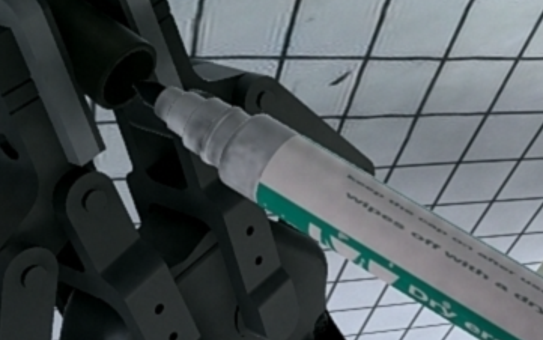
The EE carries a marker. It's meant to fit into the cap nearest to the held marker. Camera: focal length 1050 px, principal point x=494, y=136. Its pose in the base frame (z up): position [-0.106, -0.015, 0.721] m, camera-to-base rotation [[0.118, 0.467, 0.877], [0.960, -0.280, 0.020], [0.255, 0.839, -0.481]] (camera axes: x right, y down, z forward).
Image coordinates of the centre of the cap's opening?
x=128, y=77

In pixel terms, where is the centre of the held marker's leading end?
x=134, y=82

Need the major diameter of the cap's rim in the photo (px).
65 px

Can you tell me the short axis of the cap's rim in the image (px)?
34 px

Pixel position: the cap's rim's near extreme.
x=114, y=67

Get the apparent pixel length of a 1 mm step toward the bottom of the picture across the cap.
5.0

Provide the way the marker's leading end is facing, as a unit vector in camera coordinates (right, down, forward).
[-0.85, -0.48, 0.22]

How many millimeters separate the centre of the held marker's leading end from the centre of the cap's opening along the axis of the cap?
1 mm

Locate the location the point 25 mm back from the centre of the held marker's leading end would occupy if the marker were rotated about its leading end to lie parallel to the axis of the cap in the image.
x=228, y=149

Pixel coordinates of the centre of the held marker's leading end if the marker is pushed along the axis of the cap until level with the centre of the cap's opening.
x=131, y=80

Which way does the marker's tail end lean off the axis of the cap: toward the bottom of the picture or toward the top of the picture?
Up

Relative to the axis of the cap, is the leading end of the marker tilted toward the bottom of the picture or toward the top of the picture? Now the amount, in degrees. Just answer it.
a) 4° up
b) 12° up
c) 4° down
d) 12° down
c

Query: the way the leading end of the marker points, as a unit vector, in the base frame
[-0.13, -0.68, -0.72]

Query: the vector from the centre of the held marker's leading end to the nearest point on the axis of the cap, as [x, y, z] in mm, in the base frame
[-1.6, 0.0, 0.3]

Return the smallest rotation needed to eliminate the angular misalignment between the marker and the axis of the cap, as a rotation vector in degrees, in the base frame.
[4, 1, -2]

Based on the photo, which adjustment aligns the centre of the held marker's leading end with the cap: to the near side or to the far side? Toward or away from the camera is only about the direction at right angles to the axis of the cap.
Near side
